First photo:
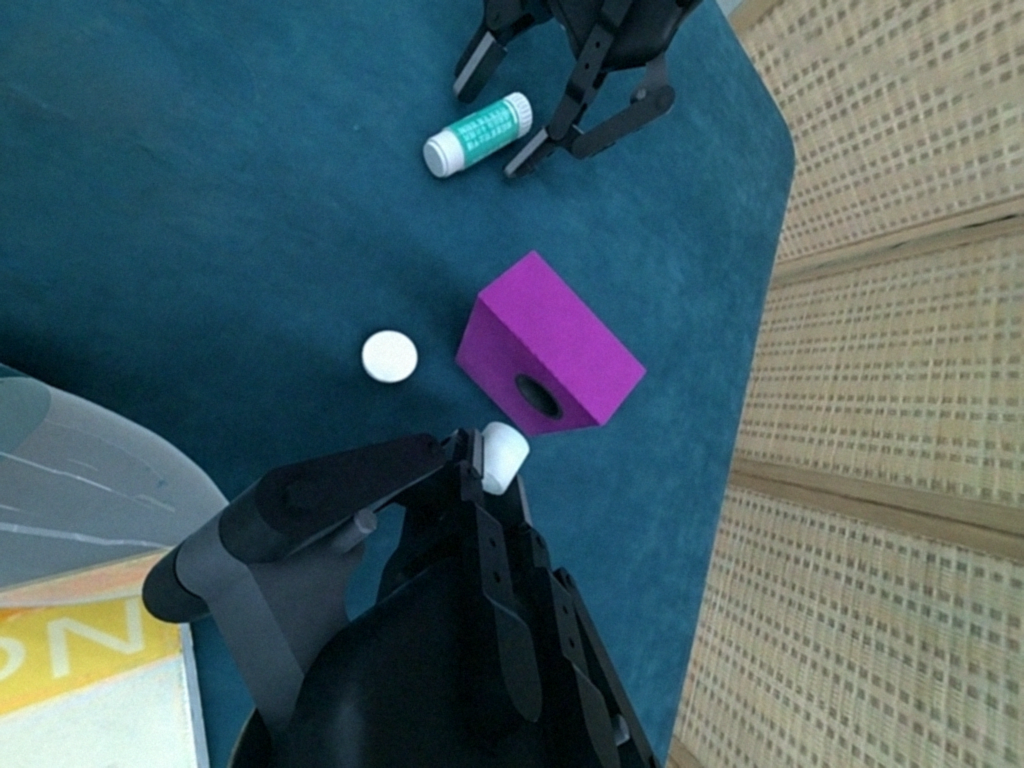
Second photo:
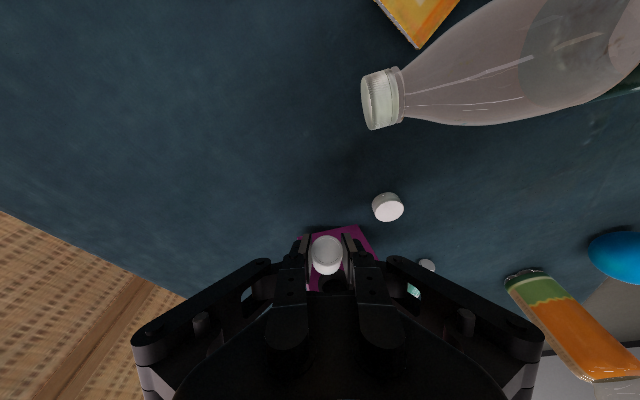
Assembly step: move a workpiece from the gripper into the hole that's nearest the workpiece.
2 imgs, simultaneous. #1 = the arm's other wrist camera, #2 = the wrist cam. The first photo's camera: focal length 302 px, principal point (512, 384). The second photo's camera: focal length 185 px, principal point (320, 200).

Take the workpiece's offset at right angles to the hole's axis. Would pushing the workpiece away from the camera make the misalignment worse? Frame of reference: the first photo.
Yes

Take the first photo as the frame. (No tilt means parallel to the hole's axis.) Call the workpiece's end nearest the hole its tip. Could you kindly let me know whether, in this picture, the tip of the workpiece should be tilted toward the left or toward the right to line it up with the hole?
The tip should be tilted toward the right.

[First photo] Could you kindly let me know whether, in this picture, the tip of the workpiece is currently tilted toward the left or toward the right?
The tip is tilted toward the left.

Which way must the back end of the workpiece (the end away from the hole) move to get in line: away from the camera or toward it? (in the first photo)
Away from the camera

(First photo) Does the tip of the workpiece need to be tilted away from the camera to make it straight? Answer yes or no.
no
